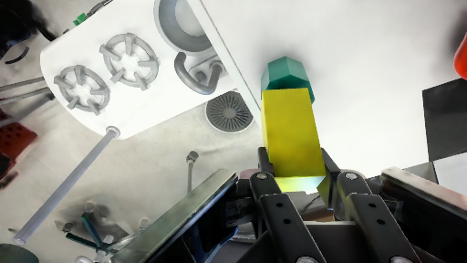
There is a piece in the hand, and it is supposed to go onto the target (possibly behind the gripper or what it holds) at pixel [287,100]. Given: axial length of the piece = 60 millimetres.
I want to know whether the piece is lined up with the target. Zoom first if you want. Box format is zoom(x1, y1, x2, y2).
zoom(160, 0, 390, 230)
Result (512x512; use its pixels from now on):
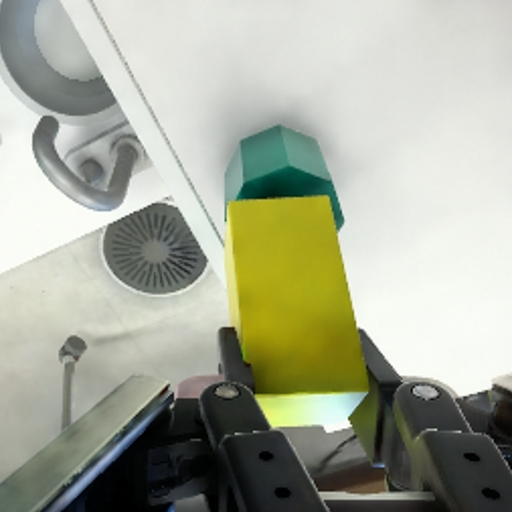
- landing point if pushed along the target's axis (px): (269, 209)
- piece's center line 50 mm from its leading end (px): (294, 376)
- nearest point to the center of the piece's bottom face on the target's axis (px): (287, 239)
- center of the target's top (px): (284, 222)
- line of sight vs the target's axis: 29 deg

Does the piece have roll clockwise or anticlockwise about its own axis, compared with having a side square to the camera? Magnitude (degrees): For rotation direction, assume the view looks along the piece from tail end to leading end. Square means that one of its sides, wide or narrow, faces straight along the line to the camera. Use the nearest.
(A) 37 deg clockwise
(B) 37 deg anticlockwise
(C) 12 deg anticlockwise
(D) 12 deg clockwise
D

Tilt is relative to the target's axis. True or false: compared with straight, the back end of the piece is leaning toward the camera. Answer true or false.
false

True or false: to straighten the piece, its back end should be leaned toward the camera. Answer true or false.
true
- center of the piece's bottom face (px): (272, 226)
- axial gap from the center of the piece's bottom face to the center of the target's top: 0.0112 m

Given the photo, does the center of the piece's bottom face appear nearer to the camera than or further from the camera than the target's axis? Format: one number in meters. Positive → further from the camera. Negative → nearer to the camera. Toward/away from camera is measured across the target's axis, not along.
-0.0058

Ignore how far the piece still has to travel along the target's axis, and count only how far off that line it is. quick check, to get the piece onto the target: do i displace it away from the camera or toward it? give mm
away from the camera, 5.8 mm
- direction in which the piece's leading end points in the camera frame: [-0.03, -0.88, 0.48]

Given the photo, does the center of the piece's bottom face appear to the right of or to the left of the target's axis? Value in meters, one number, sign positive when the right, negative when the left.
-0.0040

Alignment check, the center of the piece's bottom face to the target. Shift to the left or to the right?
right
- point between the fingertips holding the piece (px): (286, 358)

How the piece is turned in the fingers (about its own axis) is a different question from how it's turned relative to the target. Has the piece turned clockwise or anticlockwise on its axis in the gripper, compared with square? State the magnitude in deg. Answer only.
0 deg
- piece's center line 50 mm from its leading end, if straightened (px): (287, 326)
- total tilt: 26 deg
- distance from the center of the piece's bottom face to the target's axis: 0.0071 m
